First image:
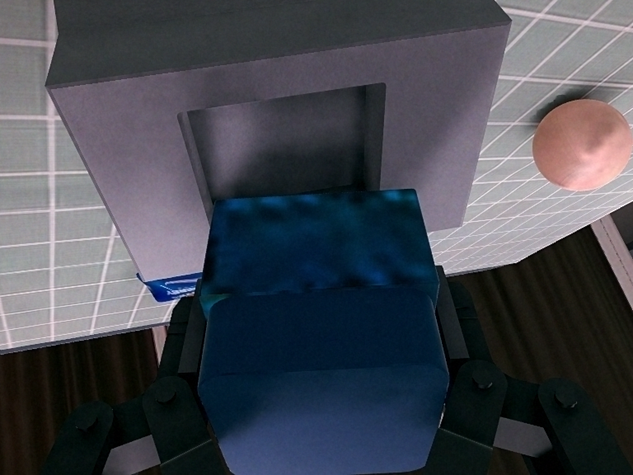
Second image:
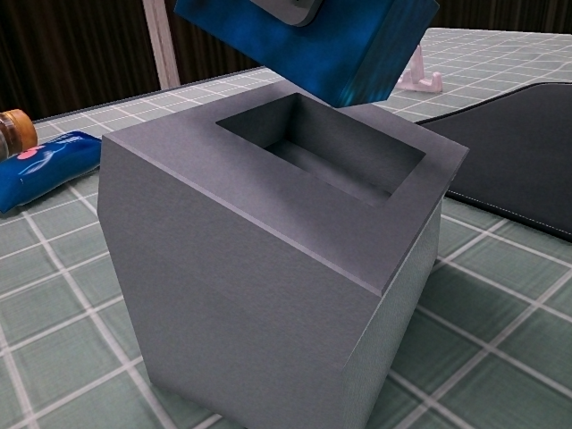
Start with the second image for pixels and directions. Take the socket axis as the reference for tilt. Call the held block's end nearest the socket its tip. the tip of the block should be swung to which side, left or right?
right

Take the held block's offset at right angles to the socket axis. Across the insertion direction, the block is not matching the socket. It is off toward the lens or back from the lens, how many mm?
Back from the lens, 3.3 mm.

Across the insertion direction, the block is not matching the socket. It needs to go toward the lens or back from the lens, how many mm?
Toward the lens, 3.3 mm.

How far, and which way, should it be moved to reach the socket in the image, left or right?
22.3 mm right

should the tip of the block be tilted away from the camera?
yes
